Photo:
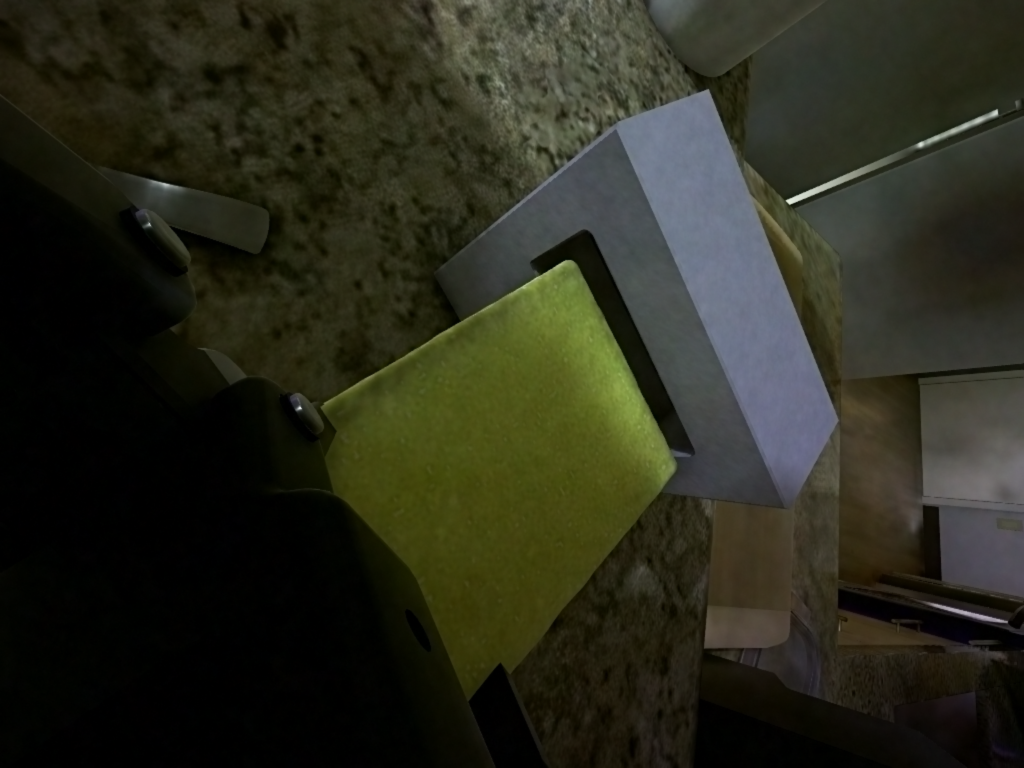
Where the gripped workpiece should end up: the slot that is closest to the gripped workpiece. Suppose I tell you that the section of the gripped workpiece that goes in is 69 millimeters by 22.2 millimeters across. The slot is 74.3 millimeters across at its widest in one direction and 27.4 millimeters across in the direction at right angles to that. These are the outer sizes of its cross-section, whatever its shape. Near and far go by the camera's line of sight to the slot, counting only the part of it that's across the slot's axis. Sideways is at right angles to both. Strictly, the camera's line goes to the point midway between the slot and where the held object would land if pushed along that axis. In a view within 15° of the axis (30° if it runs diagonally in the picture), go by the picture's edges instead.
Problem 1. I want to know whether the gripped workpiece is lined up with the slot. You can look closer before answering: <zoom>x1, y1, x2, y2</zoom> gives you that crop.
<zoom>320, 90, 880, 650</zoom>
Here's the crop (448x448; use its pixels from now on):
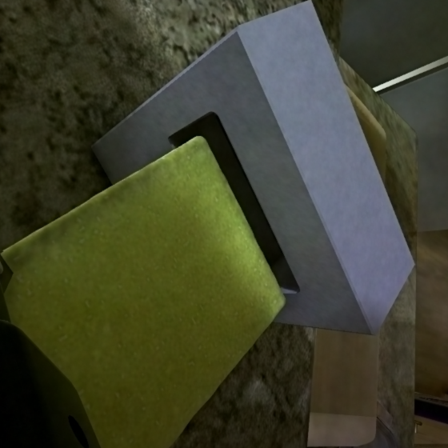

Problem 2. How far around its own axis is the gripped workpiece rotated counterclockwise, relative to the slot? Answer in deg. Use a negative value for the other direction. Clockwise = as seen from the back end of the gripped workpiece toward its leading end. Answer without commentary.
1

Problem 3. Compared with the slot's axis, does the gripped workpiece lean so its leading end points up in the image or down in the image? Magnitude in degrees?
0°
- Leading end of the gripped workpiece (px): (228, 225)
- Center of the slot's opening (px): (233, 213)
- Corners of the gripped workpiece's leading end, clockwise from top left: (167, 153), (205, 132), (291, 300), (246, 297)
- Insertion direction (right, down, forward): [0.69, -0.51, 0.51]
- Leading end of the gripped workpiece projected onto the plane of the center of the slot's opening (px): (236, 217)
